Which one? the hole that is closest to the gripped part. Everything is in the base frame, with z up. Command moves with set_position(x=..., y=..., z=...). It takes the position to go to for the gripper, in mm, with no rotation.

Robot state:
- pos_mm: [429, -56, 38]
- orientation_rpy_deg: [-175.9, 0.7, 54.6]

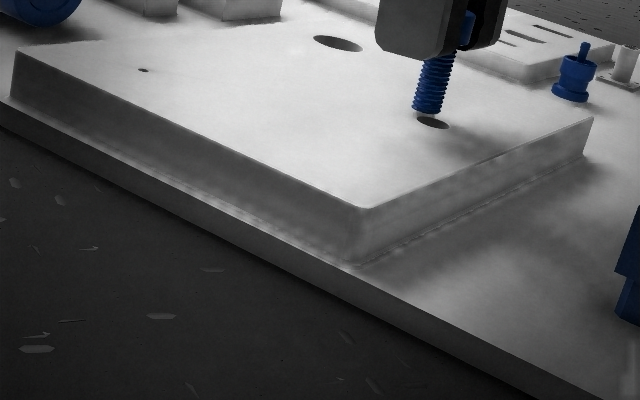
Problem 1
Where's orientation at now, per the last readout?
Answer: [-175.9, 0.7, 54.6]
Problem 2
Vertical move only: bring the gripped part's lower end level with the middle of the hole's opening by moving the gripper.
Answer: set_position(x=429, y=-56, z=36)
